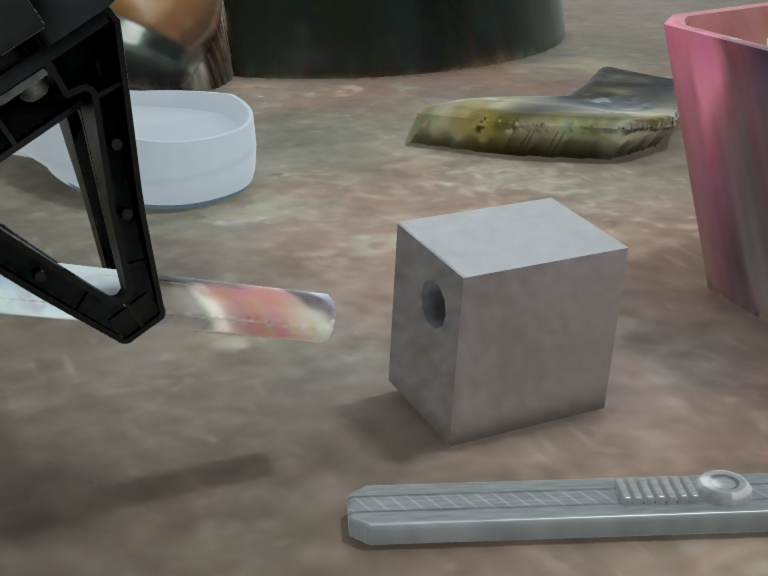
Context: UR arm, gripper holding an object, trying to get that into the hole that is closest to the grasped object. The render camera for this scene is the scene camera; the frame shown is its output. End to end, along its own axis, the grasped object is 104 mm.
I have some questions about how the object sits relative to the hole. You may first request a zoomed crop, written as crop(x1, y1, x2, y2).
crop(90, 140, 500, 550)
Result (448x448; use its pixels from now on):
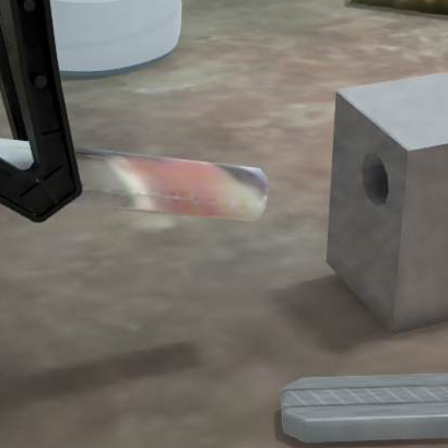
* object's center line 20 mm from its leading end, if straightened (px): [183, 208]
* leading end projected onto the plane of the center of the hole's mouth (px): [373, 172]
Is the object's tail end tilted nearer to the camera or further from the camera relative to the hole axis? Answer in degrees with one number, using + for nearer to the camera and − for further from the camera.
5
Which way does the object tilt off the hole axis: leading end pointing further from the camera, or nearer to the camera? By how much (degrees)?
5 degrees further
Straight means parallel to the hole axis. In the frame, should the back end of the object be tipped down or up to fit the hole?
down
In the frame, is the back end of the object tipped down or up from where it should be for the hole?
up
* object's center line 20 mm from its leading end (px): [184, 187]
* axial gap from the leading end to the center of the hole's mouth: 34.7 mm
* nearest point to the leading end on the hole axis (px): [257, 202]
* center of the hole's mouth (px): [374, 179]
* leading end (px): [255, 195]
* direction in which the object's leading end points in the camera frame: [0.87, 0.10, 0.47]
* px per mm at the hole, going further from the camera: 1.7
